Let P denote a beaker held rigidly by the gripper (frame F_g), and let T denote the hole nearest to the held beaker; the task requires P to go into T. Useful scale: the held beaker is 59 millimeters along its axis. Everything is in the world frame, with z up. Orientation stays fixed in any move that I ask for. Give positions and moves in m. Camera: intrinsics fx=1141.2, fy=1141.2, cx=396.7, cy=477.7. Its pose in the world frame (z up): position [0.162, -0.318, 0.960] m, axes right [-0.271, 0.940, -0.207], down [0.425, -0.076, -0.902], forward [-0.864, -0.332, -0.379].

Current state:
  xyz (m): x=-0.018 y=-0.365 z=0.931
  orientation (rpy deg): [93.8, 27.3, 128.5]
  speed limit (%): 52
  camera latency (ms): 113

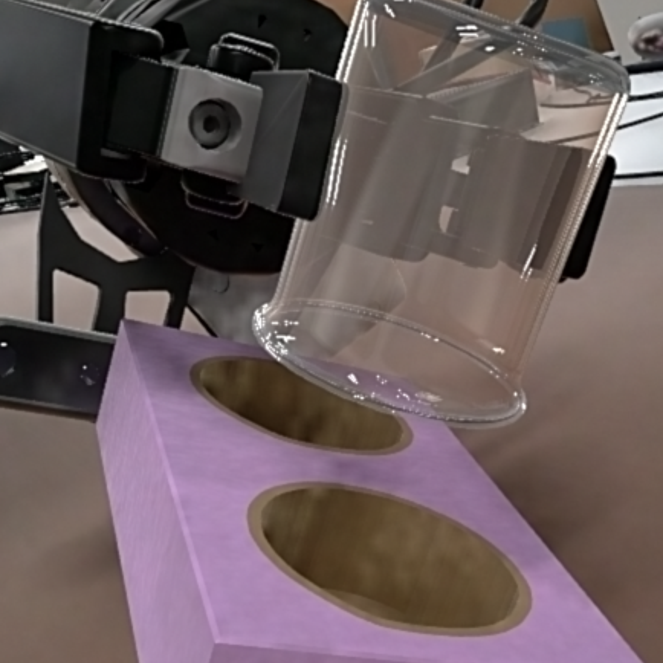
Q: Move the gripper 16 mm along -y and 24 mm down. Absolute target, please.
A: x=-0.018 y=-0.381 z=0.907

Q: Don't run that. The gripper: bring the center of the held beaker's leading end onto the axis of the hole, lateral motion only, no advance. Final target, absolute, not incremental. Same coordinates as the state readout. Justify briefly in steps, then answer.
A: Now at x=-0.018 y=-0.365 z=0.931
Move by x=-0.003 y=0.010 z=-0.006
x: -0.018 - 0.003 = -0.021
y: -0.365 + 0.010 = -0.355
z: 0.931 - 0.006 = 0.925
Answer: x=-0.021 y=-0.355 z=0.925
